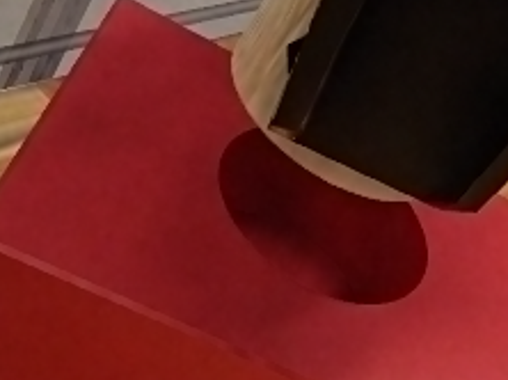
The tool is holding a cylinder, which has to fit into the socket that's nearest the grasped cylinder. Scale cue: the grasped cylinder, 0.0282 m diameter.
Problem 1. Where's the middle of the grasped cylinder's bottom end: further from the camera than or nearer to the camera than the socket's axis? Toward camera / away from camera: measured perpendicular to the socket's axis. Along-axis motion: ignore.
Nearer

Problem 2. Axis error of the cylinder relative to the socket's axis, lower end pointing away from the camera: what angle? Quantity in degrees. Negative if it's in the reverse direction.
-0.5

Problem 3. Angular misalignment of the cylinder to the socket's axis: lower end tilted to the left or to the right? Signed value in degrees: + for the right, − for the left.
-0.5

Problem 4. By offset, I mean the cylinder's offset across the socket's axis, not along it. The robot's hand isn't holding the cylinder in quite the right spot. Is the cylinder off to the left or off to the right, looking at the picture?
It's off to the left.

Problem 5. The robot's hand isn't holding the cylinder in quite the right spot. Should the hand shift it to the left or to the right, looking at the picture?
It should shift it to the right.
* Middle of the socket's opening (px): x=327, y=209
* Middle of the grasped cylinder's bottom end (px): x=341, y=112
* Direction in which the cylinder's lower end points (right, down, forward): [-0.55, 0.69, 0.46]
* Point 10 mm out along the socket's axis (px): x=366, y=157
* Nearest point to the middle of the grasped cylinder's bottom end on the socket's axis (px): x=398, y=112
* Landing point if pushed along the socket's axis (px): x=270, y=215
